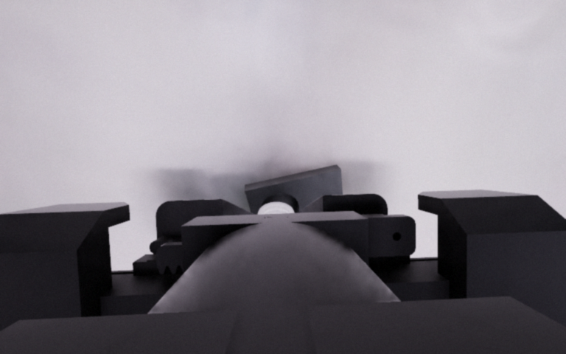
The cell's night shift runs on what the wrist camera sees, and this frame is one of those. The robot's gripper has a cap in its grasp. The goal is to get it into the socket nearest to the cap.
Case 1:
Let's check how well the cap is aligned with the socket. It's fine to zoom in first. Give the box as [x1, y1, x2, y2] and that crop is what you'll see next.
[230, 160, 330, 260]
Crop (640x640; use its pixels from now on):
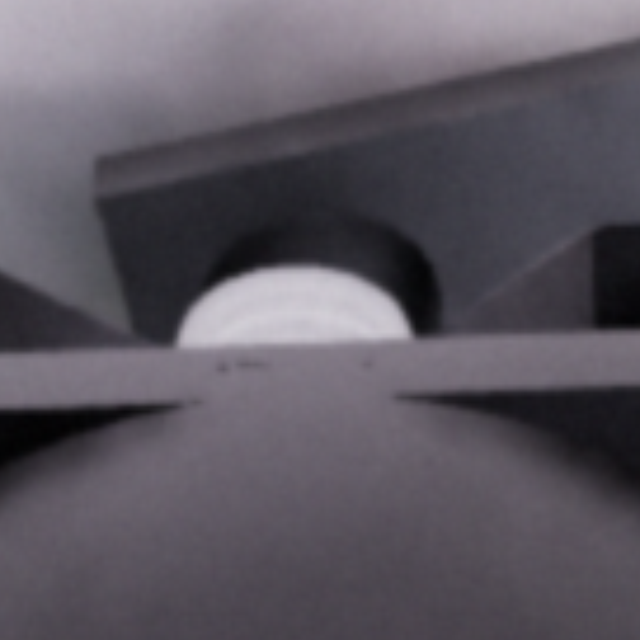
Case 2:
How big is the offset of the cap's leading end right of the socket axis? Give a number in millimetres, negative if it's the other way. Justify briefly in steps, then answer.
Leading end at (295, 344), socket at (319, 320)
Gap along the axis ≈ 4.7 mm
Pushed straight in, it lands at (292, 323)
Its miss has a component of 27.4 px left
Scale that way ≈ 7.74 px/mm
Offset = 27.4 / 7.74 = 3.5 mm
=> -3.5
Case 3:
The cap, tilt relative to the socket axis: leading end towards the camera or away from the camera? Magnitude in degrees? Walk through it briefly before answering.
Leading end at (295, 344)
10 mm back along its center line: (296, 409)
If it were straight, that would be at (302, 393)
The difference has a component of 16.6 px away from the camera
At about 6.79 px/mm, that's 16.6 / 6.79 = 2.4 mm
Its rear end leans asin(2.4 / 10) = 14° that way, so its leading end points towards the camera
=> towards, 14°
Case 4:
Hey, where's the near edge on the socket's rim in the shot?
(302, 212)
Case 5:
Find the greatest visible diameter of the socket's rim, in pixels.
249 px
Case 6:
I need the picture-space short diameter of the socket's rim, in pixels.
208 px
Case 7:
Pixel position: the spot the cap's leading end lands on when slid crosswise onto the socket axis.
(323, 341)
